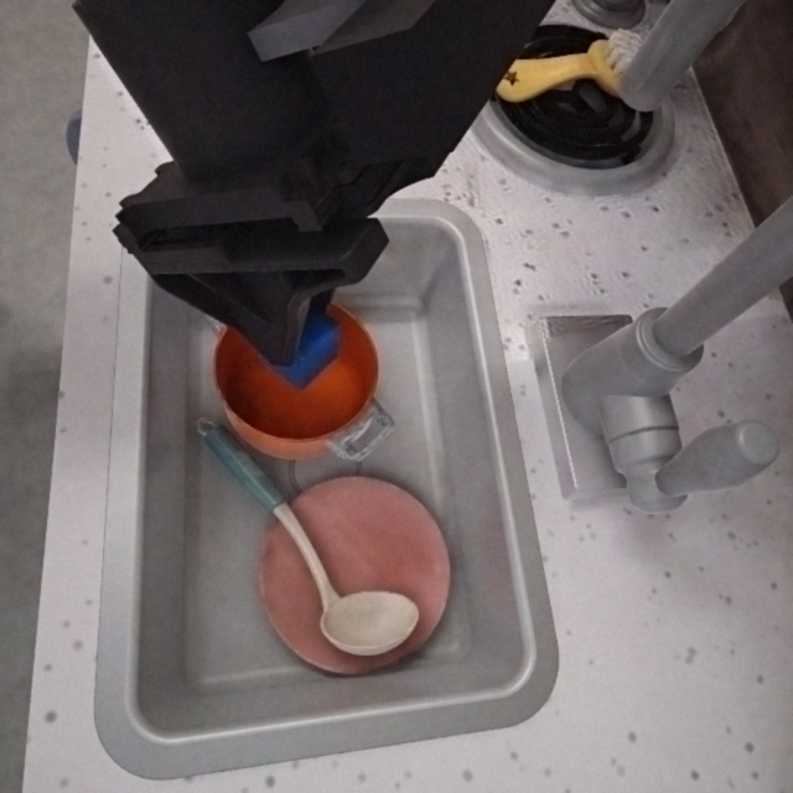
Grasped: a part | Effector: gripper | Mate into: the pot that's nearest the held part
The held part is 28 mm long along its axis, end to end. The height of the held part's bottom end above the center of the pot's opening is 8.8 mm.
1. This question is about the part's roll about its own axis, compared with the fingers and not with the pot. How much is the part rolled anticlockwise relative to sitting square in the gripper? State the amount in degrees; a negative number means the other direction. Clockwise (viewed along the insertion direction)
-12
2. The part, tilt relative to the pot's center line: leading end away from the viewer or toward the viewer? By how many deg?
8° toward
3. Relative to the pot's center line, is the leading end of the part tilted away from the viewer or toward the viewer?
Toward
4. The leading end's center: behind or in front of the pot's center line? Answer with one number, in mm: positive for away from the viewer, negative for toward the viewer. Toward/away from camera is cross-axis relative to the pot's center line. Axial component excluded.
-0.9
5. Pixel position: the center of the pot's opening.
x=297, y=364
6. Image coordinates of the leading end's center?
x=299, y=358
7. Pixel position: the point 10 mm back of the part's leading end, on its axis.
x=298, y=347
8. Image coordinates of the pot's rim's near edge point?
x=295, y=439
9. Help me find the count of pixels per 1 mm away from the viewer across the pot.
1.8
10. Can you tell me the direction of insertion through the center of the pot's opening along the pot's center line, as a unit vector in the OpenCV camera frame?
[-0.16, 0.37, 0.91]
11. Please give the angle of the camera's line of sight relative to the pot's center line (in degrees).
25
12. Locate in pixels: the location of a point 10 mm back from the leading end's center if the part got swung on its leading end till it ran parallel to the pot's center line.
x=299, y=349
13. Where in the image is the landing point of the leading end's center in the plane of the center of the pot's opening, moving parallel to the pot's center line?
x=298, y=365
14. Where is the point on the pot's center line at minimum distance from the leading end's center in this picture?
x=297, y=356
